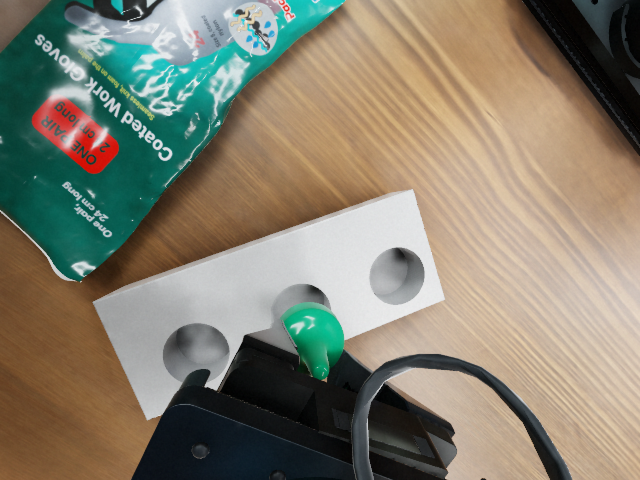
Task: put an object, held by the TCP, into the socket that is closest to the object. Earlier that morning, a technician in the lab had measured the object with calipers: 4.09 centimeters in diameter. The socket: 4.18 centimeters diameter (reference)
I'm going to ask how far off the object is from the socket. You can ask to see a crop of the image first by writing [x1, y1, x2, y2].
[240, 240, 390, 390]
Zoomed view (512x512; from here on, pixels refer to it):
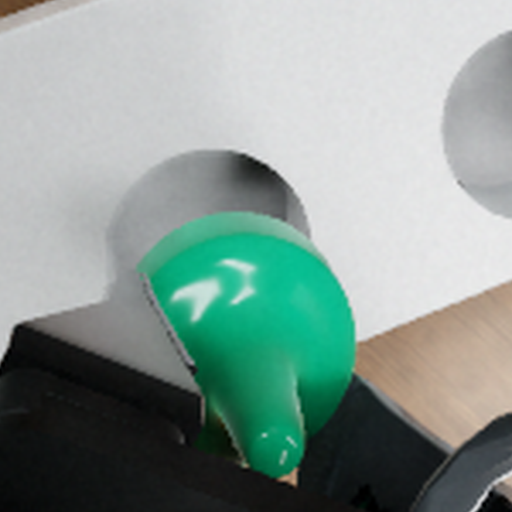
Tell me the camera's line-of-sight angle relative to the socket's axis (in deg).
19
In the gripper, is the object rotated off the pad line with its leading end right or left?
left
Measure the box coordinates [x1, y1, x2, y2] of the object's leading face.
[116, 211, 342, 434]
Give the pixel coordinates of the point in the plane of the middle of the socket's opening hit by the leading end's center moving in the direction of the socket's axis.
(218, 279)
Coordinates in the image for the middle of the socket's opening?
(209, 251)
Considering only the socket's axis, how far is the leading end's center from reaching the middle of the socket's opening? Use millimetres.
22.6 mm
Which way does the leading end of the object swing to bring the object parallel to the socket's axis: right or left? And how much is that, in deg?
1° right
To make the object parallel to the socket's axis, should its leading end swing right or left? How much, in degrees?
1° right
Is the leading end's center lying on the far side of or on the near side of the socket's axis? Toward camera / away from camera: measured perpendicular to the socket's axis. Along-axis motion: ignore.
far side
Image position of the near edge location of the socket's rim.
(180, 153)
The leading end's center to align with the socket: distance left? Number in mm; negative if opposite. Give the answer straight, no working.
0.2
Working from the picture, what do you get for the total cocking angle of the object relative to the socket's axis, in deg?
1
